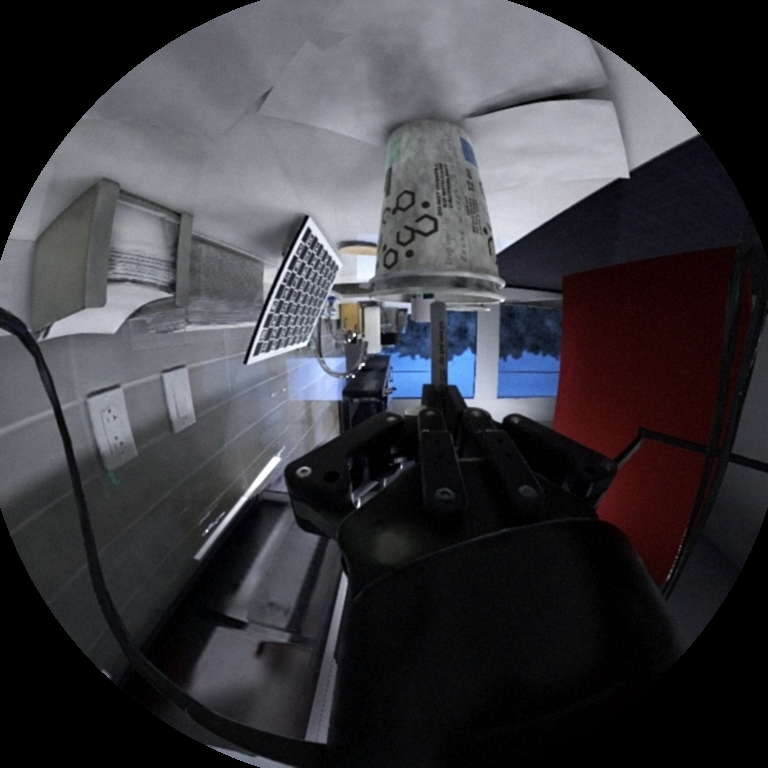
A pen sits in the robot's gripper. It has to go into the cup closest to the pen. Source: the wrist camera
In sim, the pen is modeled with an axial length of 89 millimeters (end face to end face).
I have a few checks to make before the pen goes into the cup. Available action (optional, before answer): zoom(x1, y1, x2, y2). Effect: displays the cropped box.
zoom(310, 200, 570, 460)
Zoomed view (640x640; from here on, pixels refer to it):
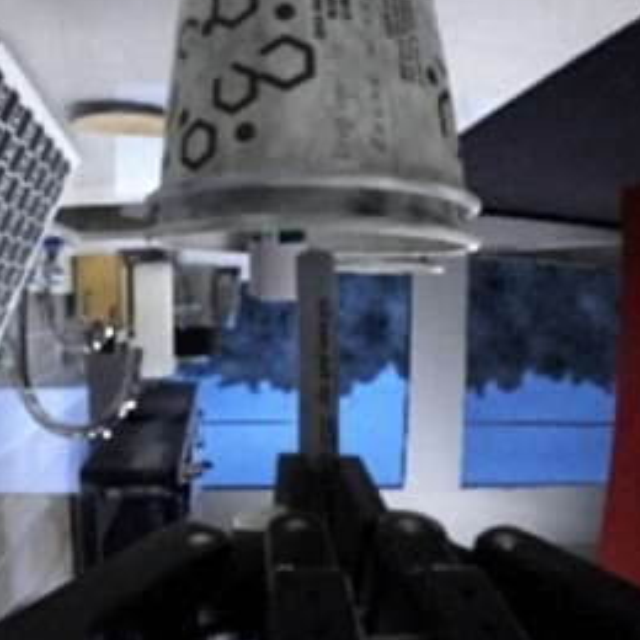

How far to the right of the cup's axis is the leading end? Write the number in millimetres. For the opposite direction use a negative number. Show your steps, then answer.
Leading end at (314, 259), cup at (312, 243)
Gap along the axis ≈ 4.3 mm
Pushed straight in, it lands at (314, 243)
Its miss has a component of 2.1 px to the right
Scale that way ≈ 3.7 px/mm
Offset = 2.1 / 3.7 = 0.6 mm
Answer: +0.6

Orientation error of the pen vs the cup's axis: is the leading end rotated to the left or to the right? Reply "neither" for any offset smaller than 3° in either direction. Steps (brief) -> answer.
Leading end at (314, 259)
50 mm back along its center line: (318, 441)
If it were straight, that would be at (313, 441)
The difference has a component of 4.8 px to the right
At about 3.78 px/mm, that's 4.8 / 3.78 = 1.3 mm
Its back end leans asin(1.3 / 50) = 1° that way, so its leading end points to the left
Answer: neither

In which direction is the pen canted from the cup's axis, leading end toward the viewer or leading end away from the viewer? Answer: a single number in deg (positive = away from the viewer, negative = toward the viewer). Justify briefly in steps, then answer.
If it were straight, the pen would be seen about 86° from end-on
It's seen about 64° from end-on
Its back end leans 86 - 64 = 22° toward the viewer, so its leading end points away from the viewer
Answer: +22
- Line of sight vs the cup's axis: 85°
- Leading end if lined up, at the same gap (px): (312, 259)
